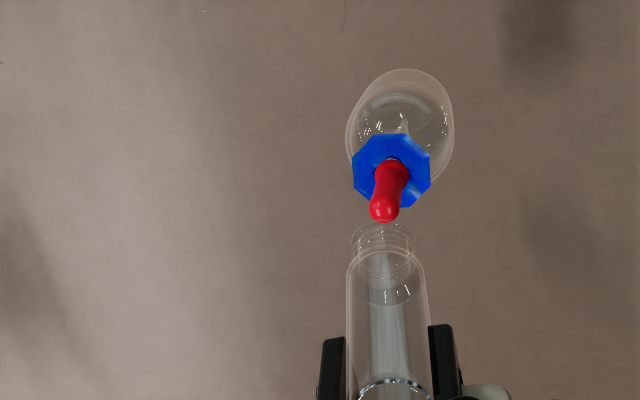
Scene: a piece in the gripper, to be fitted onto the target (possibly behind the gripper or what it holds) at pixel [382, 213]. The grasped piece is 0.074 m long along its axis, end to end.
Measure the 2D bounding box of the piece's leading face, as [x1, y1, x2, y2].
[350, 217, 414, 266]
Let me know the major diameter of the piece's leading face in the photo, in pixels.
64
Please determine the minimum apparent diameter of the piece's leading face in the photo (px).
49
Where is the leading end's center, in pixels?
x=382, y=242
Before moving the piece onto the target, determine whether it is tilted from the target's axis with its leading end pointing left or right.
Left
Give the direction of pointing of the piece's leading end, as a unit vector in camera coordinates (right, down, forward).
[0.03, -0.59, 0.80]
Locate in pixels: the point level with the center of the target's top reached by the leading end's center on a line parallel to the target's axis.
x=389, y=209
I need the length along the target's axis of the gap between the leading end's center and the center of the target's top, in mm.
30.0
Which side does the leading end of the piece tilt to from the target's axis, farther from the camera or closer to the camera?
Closer
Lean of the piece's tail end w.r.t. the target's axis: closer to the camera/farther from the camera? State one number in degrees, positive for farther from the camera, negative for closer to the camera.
12
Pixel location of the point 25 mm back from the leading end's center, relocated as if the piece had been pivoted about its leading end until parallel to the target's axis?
x=375, y=276
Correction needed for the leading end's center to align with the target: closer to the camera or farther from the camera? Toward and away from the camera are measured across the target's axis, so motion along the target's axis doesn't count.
Farther
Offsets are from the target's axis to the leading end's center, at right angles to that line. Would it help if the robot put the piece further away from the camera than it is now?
Yes
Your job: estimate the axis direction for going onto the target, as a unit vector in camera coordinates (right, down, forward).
[0.18, -0.39, 0.90]
